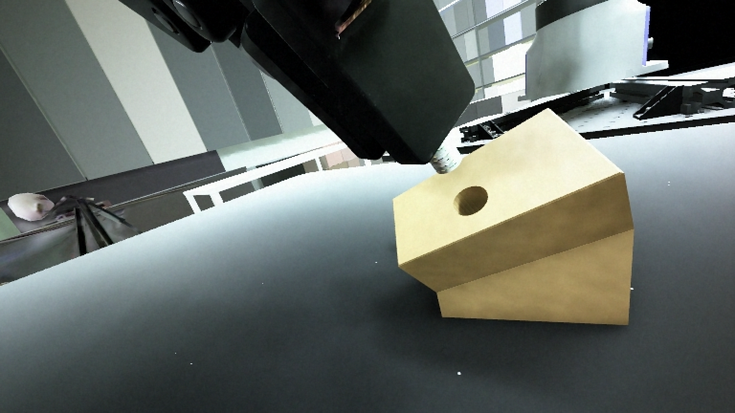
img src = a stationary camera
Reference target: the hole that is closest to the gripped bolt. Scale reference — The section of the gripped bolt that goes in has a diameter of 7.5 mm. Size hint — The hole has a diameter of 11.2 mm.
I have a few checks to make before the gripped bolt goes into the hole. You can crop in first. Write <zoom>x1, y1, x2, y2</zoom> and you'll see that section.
<zoom>420, 130, 530, 240</zoom>
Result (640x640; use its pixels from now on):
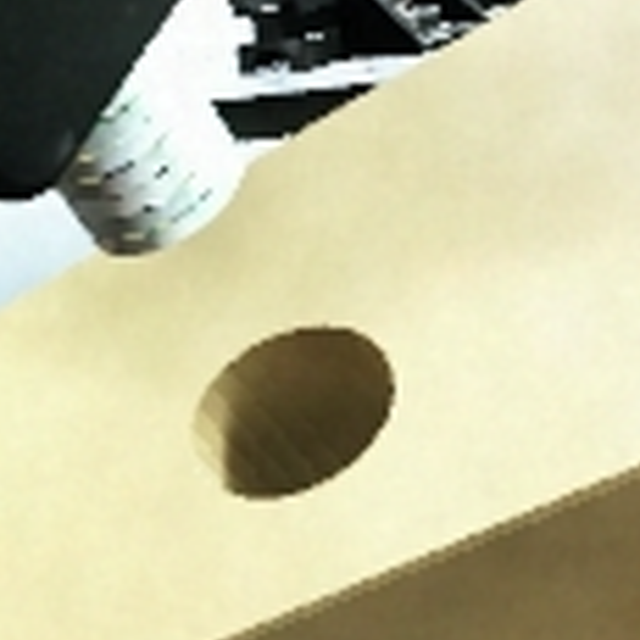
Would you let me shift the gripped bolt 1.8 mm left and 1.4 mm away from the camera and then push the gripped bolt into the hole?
Not yet. Swing the gripped bolt's rear end 3° left and 3° toward the camera, pivoting on its leading end. Then make that move, and guide it straight in.
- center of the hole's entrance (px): (287, 410)
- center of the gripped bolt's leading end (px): (163, 194)
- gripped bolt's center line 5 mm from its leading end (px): (111, 118)
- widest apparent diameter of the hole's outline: 221 px
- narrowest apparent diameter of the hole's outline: 155 px
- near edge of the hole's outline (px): (338, 476)
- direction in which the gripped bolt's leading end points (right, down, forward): [0.63, 0.59, 0.50]
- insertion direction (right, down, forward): [0.66, 0.53, 0.53]
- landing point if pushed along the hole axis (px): (328, 405)
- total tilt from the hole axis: 4°
